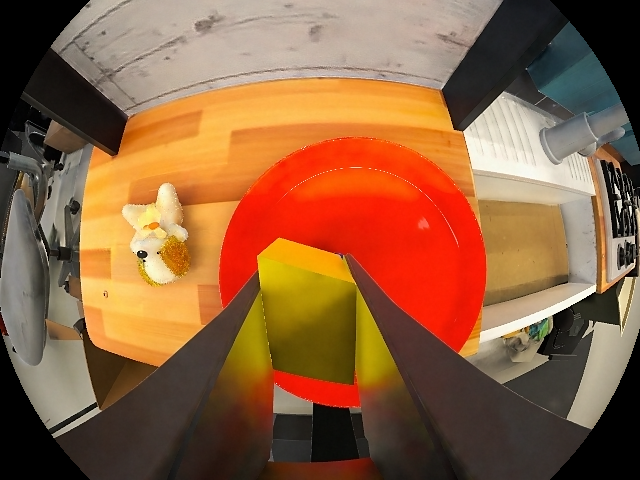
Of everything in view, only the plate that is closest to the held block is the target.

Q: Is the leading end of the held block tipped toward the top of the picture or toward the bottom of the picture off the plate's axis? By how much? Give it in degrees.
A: Up, 12 degrees

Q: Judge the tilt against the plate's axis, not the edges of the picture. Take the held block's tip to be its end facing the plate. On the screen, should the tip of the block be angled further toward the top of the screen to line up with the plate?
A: No

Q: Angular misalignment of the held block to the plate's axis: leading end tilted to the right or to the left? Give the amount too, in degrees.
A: Left, 1 degree

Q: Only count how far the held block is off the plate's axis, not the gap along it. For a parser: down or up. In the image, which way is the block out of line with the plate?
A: down

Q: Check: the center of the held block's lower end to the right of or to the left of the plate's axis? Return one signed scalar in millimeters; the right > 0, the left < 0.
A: -33.3

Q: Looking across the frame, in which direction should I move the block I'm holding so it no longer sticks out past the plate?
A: To the right.

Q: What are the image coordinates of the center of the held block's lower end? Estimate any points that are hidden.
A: (311, 287)

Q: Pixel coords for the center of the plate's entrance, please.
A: (368, 278)

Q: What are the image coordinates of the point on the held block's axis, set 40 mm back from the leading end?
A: (311, 332)

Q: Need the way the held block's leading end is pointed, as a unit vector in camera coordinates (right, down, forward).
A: [-0.03, -0.13, 0.99]

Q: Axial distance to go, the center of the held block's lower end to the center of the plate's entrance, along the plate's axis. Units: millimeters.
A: Unclear when looking along the axis: probably 15 to 29 mm. A side view would settle it.

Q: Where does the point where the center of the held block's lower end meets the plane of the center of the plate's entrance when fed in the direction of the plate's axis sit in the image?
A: (312, 281)

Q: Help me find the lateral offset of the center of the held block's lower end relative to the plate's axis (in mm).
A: 33.3 mm
